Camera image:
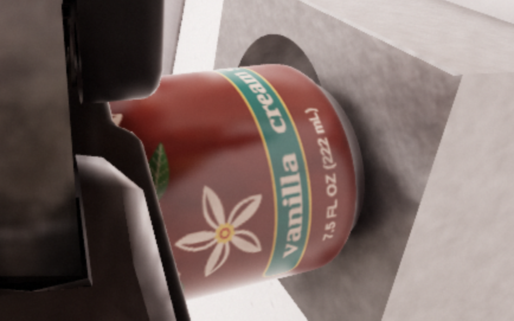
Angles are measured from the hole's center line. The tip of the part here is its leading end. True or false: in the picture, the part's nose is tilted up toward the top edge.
True
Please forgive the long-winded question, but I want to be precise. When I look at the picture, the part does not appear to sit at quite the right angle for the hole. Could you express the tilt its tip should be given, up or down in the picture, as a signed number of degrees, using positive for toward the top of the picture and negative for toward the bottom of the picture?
-4°
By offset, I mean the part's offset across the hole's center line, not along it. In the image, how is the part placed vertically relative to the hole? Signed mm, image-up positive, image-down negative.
-12 mm
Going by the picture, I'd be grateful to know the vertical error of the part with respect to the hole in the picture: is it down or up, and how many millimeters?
Down, 12 mm
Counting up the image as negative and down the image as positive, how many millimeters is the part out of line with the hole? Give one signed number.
+12 mm
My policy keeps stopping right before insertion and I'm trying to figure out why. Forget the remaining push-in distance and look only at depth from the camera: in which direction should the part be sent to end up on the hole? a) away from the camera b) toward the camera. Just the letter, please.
a
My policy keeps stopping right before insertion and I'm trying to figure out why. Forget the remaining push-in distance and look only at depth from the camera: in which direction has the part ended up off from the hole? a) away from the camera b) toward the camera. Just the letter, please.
b
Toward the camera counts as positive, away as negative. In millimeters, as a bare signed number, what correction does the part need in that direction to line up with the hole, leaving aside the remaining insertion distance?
-21
